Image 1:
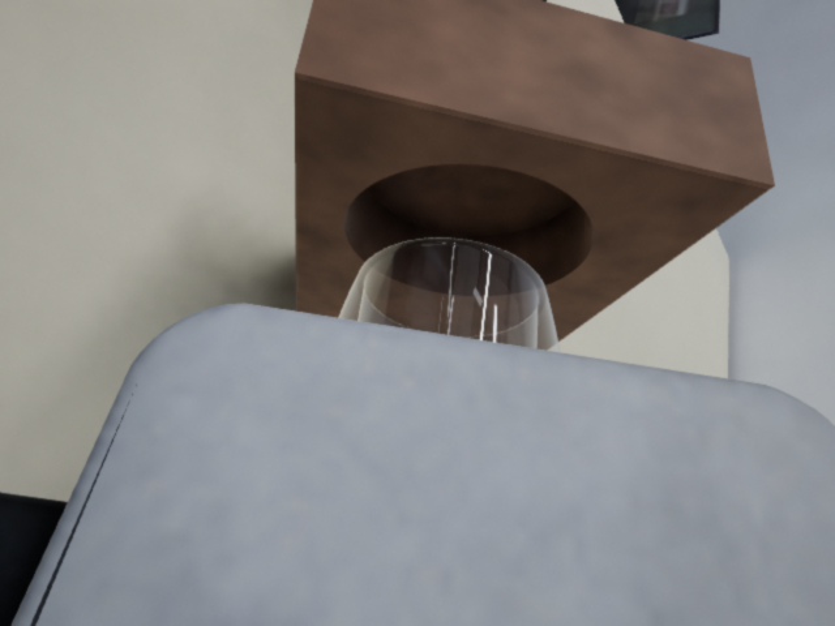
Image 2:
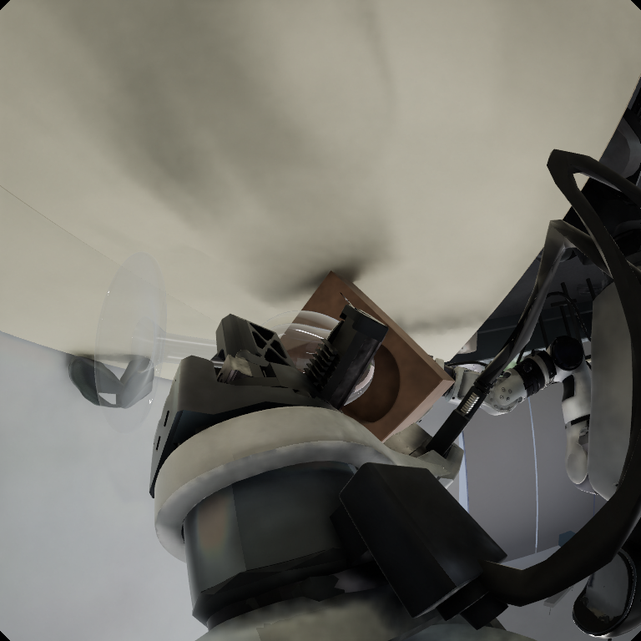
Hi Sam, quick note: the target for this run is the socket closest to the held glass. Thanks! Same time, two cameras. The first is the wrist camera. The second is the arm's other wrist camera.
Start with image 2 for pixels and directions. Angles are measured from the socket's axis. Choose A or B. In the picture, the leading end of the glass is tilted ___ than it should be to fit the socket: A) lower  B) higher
B
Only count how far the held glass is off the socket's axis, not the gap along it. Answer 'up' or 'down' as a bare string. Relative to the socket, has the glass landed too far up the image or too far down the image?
up
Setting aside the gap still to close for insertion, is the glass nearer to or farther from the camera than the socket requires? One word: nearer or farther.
farther
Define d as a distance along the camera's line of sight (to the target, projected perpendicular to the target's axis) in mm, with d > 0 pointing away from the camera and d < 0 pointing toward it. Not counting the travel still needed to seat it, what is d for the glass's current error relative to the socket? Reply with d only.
14
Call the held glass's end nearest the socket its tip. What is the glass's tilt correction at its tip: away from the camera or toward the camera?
The tip needs 6° toward the camera.
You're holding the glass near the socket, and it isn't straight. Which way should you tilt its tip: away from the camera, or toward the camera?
toward
